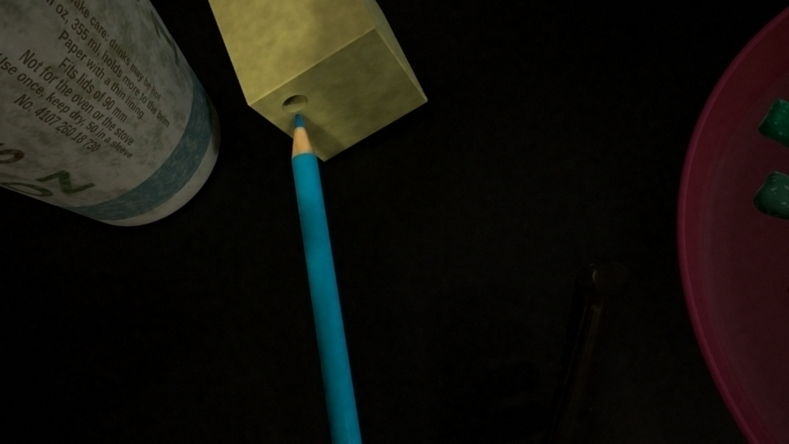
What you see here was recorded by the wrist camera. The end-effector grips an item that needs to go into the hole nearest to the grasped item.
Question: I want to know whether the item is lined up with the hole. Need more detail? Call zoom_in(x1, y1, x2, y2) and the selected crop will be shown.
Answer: zoom_in(250, 70, 380, 200)
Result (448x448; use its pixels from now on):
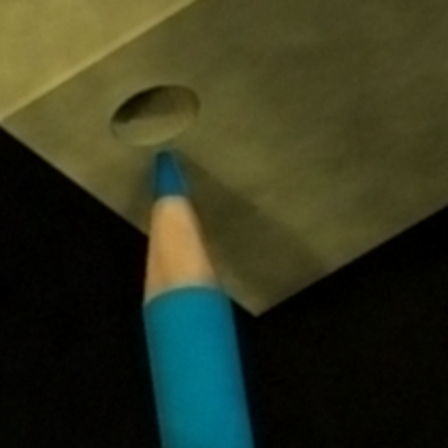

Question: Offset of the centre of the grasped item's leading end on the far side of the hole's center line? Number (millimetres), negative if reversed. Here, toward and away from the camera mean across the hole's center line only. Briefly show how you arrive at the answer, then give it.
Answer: Leading end at (163, 151), hole at (155, 115)
Gap along the axis ≈ 0.7 mm
Pushed straight in, it lands at (160, 144)
Its miss has a component of 28.6 px away from the camera
Scale that way ≈ 6.93 px/mm
Offset = 28.6 / 6.93 = 4.1 mm
Answer: 4.1

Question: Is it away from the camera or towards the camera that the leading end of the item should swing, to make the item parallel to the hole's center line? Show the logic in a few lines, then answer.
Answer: If it were straight, the item would be seen about 56° from end-on
It's seen about 59° from end-on
Its rear end leans 59 - 56 = 3° away from the camera, so its leading end points towards the camera
Answer: away

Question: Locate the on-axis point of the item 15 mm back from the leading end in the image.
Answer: (187, 311)

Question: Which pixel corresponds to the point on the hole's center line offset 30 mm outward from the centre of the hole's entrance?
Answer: (281, 420)

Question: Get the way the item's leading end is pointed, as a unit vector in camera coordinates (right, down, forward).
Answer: [-0.18, -0.92, 0.34]

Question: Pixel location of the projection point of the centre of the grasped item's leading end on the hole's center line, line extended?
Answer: (158, 122)

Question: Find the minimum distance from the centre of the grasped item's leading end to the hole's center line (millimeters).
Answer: 4.2
